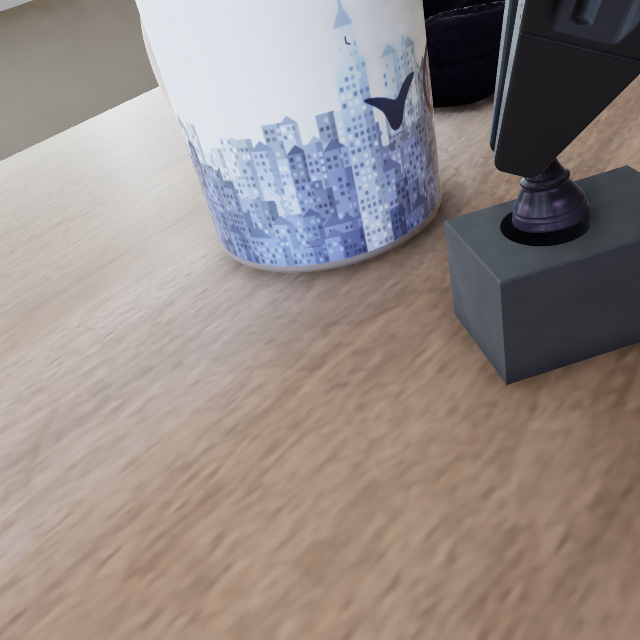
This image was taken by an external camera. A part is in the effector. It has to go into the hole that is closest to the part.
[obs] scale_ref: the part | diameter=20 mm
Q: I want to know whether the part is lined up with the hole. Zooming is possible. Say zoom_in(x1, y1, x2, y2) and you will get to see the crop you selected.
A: zoom_in(440, 90, 640, 290)
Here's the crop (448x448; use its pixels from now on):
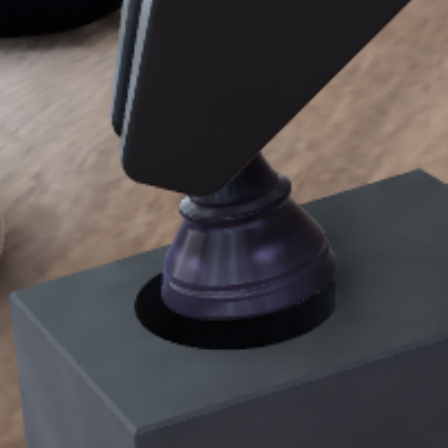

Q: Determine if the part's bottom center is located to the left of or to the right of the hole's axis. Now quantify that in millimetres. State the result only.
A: Right, 2 mm

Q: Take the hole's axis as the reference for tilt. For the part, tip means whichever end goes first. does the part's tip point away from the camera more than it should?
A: no

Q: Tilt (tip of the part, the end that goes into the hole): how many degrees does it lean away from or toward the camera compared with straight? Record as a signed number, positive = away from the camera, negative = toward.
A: -3°

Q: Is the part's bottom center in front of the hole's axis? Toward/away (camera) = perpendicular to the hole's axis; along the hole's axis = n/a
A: No

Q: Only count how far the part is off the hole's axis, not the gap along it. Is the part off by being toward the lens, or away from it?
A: Away from the lens, 2 mm.

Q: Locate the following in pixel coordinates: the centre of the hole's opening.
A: (234, 299)

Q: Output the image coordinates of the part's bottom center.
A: (247, 280)

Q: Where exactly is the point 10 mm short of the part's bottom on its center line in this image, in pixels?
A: (235, 203)

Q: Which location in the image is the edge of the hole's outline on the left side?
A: (134, 304)

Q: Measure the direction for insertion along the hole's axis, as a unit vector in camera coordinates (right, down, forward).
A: [0.21, 0.79, 0.57]

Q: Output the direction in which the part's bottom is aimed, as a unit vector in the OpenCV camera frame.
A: [0.31, 0.82, 0.48]

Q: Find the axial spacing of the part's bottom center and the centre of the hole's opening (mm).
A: 1 mm

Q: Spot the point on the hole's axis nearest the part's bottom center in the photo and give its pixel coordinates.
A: (234, 289)

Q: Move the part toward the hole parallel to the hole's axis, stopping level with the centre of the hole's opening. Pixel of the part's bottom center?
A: (248, 290)
